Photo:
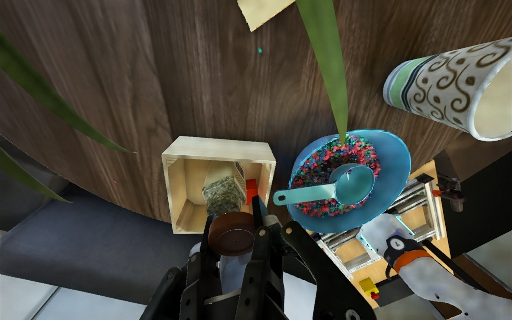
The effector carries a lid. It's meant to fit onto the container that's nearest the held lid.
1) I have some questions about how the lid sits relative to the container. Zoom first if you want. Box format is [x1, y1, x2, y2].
[190, 160, 290, 260]
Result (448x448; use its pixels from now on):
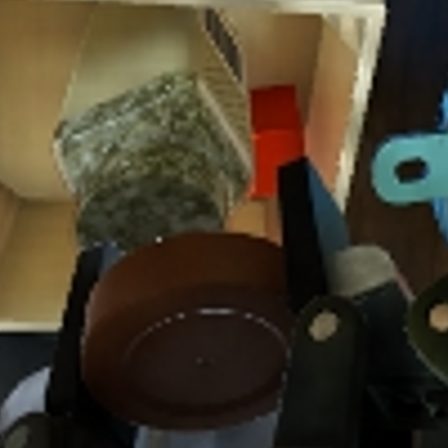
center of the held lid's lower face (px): x=205, y=309
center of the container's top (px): x=150, y=236
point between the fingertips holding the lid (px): x=214, y=224
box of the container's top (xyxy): [69, 175, 228, 292]
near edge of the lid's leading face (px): x=212, y=228
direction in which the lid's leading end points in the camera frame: [-0.12, -0.51, 0.85]
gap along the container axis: 27.9 mm
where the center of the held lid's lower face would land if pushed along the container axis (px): x=205, y=207
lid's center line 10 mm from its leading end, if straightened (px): x=204, y=355
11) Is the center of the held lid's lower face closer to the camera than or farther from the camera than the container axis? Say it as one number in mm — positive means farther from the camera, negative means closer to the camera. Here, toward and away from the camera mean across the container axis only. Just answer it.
-9.1
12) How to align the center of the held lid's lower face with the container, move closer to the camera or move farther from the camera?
farther
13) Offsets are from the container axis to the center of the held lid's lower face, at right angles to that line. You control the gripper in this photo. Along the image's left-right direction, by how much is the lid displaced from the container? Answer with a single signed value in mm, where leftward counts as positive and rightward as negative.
-12.2 mm
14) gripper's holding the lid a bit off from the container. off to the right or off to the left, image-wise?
to the right
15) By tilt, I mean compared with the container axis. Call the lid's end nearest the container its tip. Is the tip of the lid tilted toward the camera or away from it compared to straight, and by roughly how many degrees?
Toward the camera, 3°
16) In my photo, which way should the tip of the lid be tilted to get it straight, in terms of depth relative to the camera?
Away from the camera
